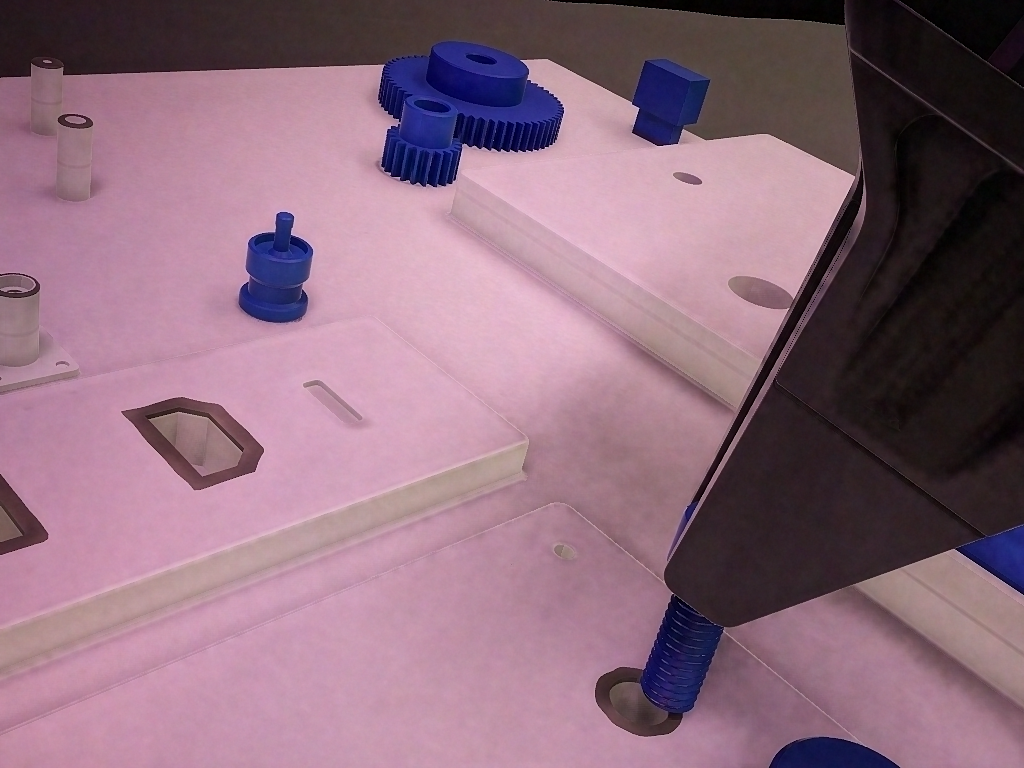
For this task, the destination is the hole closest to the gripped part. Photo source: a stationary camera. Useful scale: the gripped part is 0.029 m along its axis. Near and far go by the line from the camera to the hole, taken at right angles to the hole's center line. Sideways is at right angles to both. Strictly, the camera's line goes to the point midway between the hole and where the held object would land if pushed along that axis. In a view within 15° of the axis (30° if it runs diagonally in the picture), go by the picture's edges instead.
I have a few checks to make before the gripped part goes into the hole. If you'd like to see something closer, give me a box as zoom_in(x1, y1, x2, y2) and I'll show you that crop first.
zoom_in(570, 588, 750, 768)
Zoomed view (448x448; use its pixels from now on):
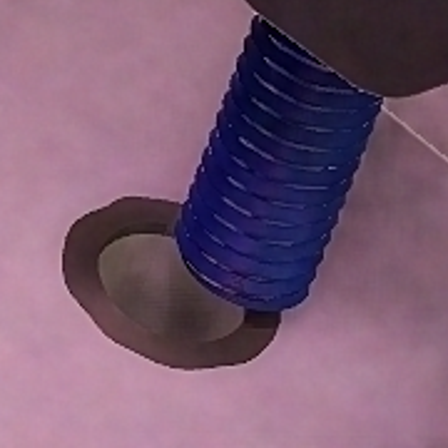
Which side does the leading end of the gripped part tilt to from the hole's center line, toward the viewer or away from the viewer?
toward
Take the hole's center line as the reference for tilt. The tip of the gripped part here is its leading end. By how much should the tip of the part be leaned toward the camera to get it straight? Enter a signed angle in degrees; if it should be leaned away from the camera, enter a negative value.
-6°
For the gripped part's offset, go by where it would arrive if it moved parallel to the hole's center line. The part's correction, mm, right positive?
-3.1 mm
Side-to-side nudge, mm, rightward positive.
-3.1 mm
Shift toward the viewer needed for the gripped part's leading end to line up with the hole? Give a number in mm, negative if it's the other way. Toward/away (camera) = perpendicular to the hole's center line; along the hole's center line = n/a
+2.8
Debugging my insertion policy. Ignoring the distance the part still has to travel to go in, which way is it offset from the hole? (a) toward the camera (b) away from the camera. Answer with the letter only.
b
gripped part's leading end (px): (240, 262)
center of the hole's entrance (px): (173, 281)
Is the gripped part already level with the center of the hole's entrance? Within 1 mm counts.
yes
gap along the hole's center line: 0.8 mm
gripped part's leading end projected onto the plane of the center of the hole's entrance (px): (236, 272)
